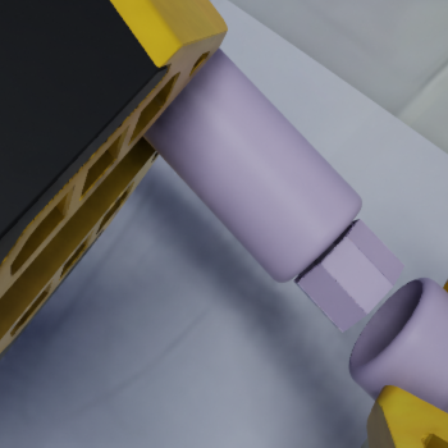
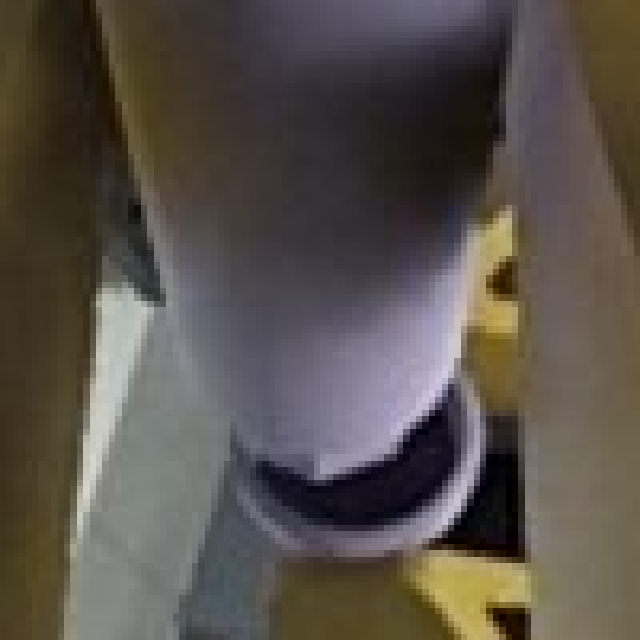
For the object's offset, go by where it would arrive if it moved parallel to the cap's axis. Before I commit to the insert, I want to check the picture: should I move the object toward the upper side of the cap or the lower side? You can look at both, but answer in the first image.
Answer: Move it toward the lower side in the picture.
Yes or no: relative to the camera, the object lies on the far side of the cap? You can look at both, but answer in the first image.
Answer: Yes
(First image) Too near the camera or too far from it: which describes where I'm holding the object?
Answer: Too far from it.
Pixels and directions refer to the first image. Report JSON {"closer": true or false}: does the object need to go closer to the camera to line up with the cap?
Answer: {"closer": true}
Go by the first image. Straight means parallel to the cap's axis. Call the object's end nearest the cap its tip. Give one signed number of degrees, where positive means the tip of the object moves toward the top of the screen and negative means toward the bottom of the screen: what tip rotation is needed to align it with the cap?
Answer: 4
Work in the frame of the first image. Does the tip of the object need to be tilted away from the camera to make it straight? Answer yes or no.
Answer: yes
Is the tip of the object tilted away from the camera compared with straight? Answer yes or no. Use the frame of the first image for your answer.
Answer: no
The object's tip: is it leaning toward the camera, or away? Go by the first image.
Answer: toward
